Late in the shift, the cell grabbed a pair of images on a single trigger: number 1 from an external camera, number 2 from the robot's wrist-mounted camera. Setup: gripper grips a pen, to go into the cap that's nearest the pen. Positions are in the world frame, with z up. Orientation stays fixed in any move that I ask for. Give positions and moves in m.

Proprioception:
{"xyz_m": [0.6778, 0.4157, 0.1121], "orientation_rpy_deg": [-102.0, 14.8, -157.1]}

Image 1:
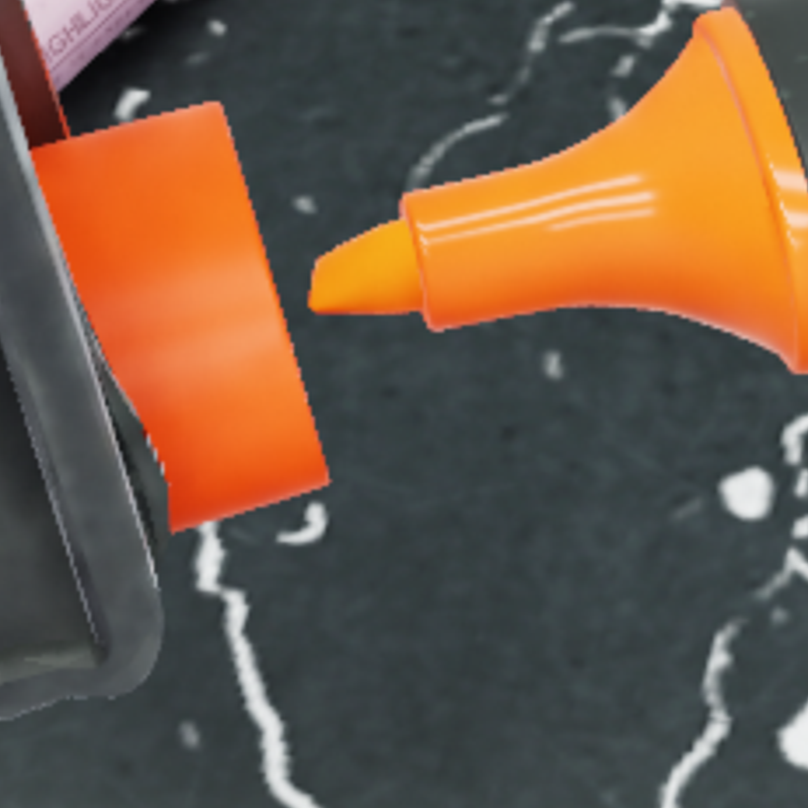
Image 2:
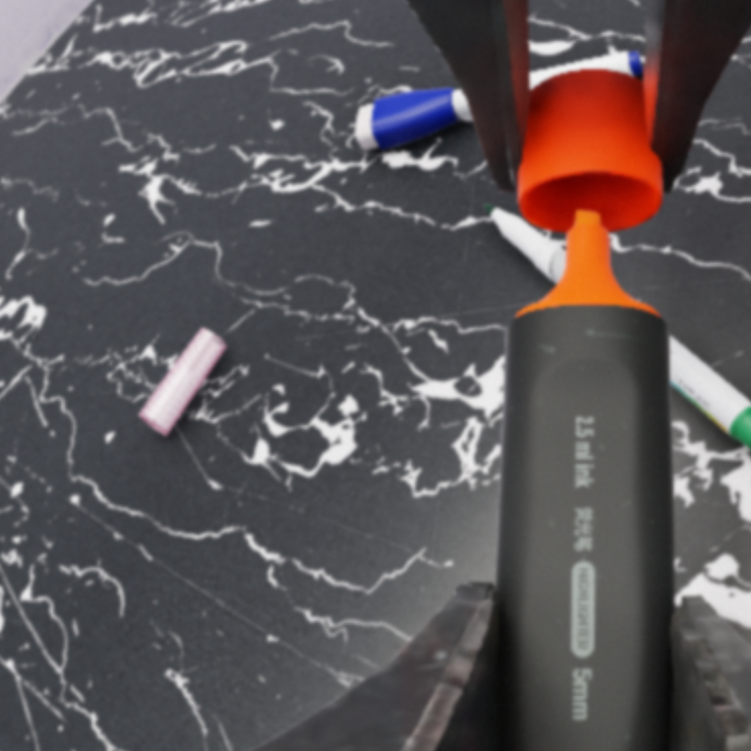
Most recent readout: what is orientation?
[-102.0, 14.8, -157.1]
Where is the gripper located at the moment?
[0.6778, 0.4157, 0.1121]
